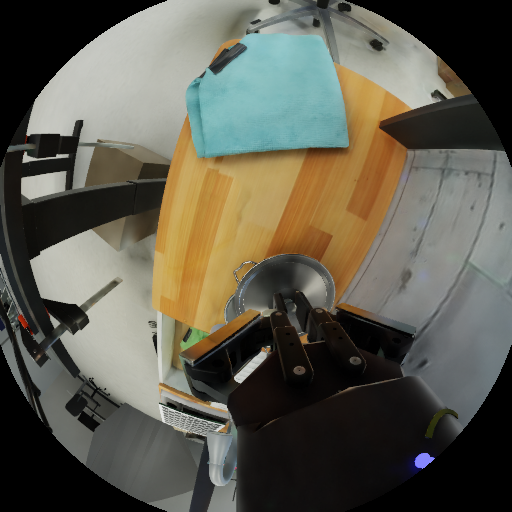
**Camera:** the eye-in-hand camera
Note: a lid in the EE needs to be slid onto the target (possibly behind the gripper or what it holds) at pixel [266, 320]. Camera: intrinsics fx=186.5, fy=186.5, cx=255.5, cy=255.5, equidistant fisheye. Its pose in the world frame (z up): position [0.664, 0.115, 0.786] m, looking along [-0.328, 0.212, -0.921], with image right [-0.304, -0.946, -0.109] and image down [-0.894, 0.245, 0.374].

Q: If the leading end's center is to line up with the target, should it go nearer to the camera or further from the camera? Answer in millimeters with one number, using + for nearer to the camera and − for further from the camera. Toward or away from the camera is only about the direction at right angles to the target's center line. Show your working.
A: Leading end at (286, 301), target at (266, 320)
Gap along the axis ≈ 12.6 mm
Pushed straight on, it lands at (285, 294)
Its miss has a component of 26.9 px nearer to the camera
Scale that way ≈ 0.73 px/mm
Offset = 26.9 / 0.73 = 36.8 mm
Answer: -36.8
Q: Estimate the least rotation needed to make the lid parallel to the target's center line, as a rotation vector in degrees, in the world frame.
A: [-8, -1, 0]
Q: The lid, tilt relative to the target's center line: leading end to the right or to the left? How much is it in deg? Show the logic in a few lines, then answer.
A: Leading end at (286, 301)
10 mm back along its center line: (288, 307)
If it were straight, that would be at (286, 308)
The difference has a component of 1.5 px to the right
At about 1.09 px/mm, that's 1.5 / 1.09 = 1.4 mm
Its tail end leans asin(1.4 / 10) = 8° that way, so its leading end points to the left
Answer: Left, 8 deg
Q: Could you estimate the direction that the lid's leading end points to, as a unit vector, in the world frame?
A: [-0.01, 0.14, -0.99]
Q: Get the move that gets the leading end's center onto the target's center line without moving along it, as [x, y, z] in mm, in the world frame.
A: [-29.8, 29.5, 0.0]
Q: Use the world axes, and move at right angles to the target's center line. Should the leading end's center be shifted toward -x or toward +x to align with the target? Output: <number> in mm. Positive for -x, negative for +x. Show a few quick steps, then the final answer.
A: Move to the right ≈ -20.0 mm, along [-0.28, -0.96, 0.00]
Move further from the camera ≈ 36.8 mm, along [-0.96, 0.28, 0.00]
x: -20.0 × -0.28 + 36.8 × -0.96 = -29.7 mm
Answer: 29.7
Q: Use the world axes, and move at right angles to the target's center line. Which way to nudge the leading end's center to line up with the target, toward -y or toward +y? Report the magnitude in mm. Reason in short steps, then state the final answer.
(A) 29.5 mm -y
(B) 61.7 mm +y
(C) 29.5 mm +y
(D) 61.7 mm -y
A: Move to the right ≈ -20.0 mm, along [-0.28, -0.96, 0.00]
Move further from the camera ≈ 36.8 mm, along [-0.96, 0.28, 0.00]
y: -20.0 × -0.96 + 36.8 × 0.28 = 29.5 mm
Answer: C
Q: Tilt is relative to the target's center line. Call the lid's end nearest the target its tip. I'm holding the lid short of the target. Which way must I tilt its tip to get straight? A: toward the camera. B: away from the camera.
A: A
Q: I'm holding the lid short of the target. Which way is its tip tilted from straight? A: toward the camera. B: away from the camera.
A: B
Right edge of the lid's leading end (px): (333, 297)
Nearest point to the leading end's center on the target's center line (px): (265, 328)
